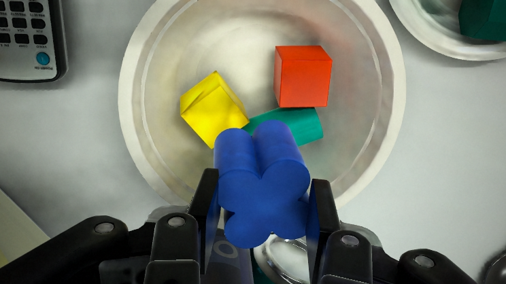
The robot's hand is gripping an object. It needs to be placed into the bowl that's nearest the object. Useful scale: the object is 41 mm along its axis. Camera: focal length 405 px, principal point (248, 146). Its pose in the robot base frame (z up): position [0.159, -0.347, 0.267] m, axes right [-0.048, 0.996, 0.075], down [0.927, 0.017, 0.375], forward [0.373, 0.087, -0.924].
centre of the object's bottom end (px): (256, 158)
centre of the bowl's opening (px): (264, 111)
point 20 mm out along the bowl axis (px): (269, 123)
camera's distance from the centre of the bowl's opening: 21.8 cm
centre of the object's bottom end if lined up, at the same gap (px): (273, 133)
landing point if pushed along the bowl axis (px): (250, 133)
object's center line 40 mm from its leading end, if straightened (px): (266, 201)
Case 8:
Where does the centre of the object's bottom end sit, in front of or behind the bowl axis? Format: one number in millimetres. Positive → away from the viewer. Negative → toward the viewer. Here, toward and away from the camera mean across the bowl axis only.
10.0
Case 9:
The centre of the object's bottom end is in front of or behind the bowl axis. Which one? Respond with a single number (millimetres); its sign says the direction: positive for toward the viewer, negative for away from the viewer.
-10.0
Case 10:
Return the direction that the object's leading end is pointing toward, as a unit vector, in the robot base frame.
[-0.05, 0.01, -1.00]
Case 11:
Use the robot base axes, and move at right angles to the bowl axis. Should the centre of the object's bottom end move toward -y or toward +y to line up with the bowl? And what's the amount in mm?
+y, 6.9 mm
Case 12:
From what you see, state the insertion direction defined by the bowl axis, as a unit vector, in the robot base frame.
[0.00, 0.00, -1.00]
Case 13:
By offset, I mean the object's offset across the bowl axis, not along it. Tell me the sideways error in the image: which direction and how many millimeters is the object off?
Left, 10.7 mm
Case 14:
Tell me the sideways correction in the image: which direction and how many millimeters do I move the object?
Right, 10.7 mm
